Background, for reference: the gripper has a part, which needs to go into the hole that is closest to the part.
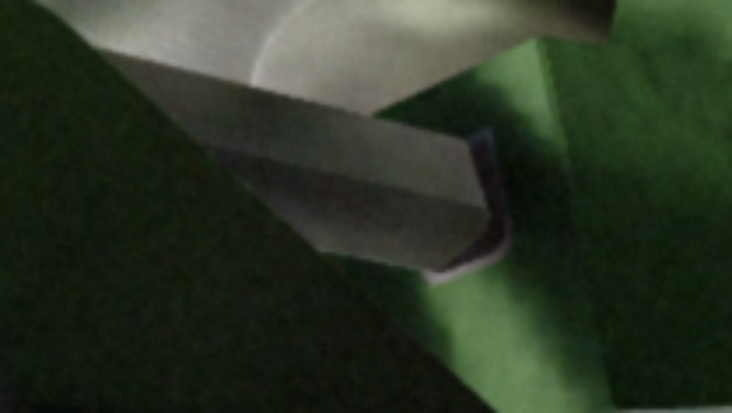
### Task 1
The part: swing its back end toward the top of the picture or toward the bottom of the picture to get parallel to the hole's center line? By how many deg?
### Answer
Down, 7°
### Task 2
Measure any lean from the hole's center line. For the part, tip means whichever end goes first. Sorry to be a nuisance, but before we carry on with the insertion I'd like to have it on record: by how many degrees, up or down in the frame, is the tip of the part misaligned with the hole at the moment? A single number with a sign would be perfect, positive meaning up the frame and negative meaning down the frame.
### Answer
-7°
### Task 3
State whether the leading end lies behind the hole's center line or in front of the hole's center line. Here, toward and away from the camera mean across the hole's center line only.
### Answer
In front
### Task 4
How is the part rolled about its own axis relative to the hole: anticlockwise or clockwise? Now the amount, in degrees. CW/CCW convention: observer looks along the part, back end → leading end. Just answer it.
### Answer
Anticlockwise, 14°
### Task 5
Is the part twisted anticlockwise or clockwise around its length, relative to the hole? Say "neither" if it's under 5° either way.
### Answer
Anticlockwise
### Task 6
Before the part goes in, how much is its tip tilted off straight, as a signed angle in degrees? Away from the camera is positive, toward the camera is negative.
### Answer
-5°
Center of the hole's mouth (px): (456, 209)
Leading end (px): (455, 212)
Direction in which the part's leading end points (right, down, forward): [0.68, 0.16, 0.71]
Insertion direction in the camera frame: [0.63, 0.03, 0.77]
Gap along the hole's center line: 1.9 mm
